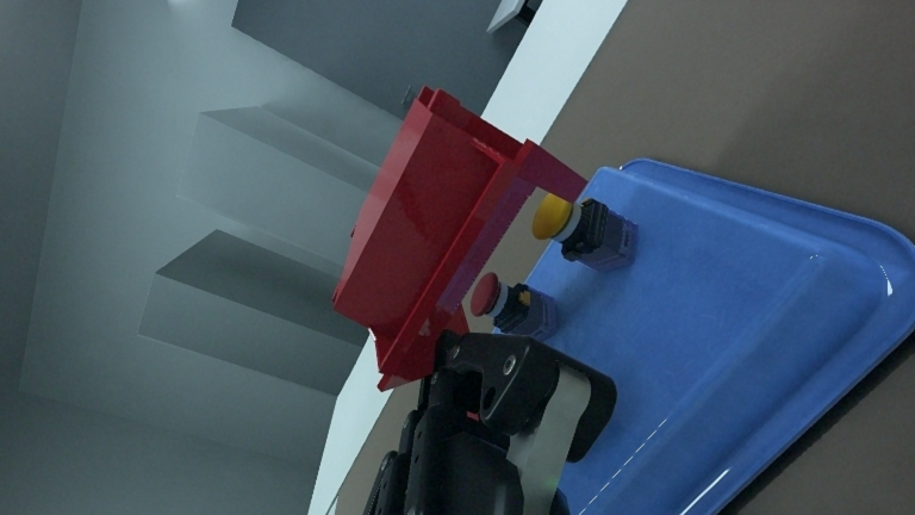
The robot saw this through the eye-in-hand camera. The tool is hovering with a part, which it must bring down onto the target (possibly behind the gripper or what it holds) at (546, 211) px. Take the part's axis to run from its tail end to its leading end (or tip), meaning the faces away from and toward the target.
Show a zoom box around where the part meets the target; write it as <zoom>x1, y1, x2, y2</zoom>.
<zoom>280, 70, 650, 440</zoom>
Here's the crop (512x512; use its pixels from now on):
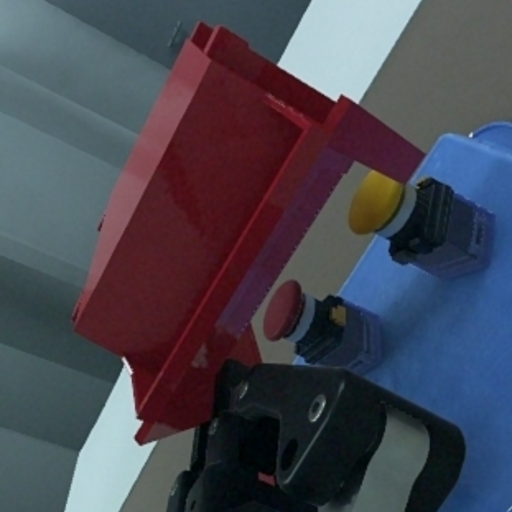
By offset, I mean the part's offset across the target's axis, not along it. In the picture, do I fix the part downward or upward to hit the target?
Fix it upward in the picture.
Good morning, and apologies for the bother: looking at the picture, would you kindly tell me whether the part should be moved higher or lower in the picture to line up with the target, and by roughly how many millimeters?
Higher, by 28.4 mm
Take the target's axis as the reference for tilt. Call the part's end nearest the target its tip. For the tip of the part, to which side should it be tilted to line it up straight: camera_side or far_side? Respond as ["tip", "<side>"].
["tip", "camera_side"]
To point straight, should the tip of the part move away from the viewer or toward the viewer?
toward
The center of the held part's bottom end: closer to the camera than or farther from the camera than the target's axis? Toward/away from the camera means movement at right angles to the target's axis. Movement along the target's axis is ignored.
Closer
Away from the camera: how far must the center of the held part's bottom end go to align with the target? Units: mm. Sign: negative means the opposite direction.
13.7
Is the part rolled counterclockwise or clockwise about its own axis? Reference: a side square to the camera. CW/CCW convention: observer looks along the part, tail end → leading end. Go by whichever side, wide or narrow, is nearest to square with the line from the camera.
Clockwise
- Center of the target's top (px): [367, 195]
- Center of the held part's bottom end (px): [289, 221]
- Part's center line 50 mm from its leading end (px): [195, 173]
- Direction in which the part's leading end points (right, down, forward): [0.86, 0.40, 0.33]
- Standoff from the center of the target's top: 35.5 mm
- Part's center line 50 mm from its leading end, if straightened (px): [194, 174]
